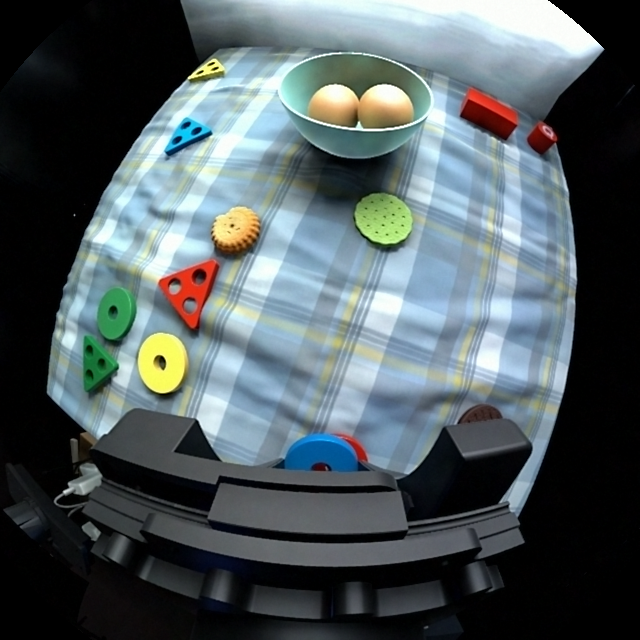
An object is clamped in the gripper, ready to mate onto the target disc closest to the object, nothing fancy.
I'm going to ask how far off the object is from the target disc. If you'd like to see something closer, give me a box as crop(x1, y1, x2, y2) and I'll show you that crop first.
crop(200, 370, 390, 560)
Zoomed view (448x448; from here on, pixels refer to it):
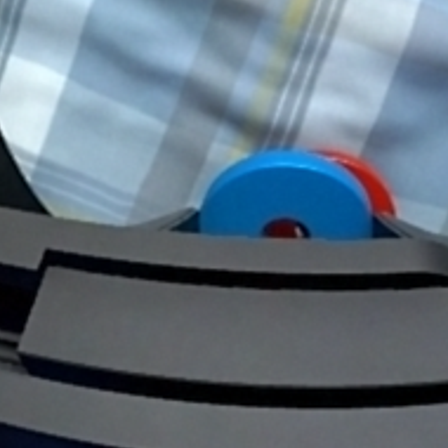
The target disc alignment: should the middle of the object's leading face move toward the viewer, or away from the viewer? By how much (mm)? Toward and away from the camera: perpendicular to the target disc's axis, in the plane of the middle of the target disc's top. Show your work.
Leading end at [285, 221], target disc at [318, 229]
Gap along the axis ≈ 12.5 mm
Pushed straight on, it lands at [287, 204]
Its miss has a component of 24.1 px toward the viewer
Scale that way ≈ 3.12 px/mm
Offset = 24.1 / 3.12 = 7.7 mm
Final answer: 7.7 mm away
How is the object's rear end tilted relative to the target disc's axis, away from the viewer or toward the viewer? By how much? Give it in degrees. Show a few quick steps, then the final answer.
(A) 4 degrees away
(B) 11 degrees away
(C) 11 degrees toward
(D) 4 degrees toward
Leading end at [285, 221]
10 mm back along its center line: [285, 243]
If it were straight, that would be at [284, 236]
The difference has a component of 6.5 px away from the viewer
At about 3.47 px/mm, that's 6.5 / 3.47 = 1.9 mm
Its rear end leans asin(1.9 / 10) = 11° that way, so its leading end points toward the viewer
Final answer: B
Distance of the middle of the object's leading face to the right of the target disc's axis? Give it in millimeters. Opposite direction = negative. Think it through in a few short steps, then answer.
Leading end at [285, 221], target disc at [318, 229]
Gap along the axis ≈ 12.5 mm
Pushed straight on, it lands at [287, 204]
Its miss has a component of 31.8 px to the left
Scale that way ≈ 3.54 px/mm
Offset = 31.8 / 3.54 = 9.0 mm
Final answer: -9.0
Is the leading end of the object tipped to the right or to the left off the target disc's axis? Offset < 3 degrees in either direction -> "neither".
neither
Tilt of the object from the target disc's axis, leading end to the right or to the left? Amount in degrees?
1 degree left
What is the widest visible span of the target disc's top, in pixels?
159
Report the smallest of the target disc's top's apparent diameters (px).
137
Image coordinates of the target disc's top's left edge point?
[238, 227]
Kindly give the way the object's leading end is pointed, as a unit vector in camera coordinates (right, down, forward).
[0.03, -0.06, 1.00]
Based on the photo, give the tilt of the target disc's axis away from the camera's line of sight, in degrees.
24
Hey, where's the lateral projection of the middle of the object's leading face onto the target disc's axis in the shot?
[319, 247]
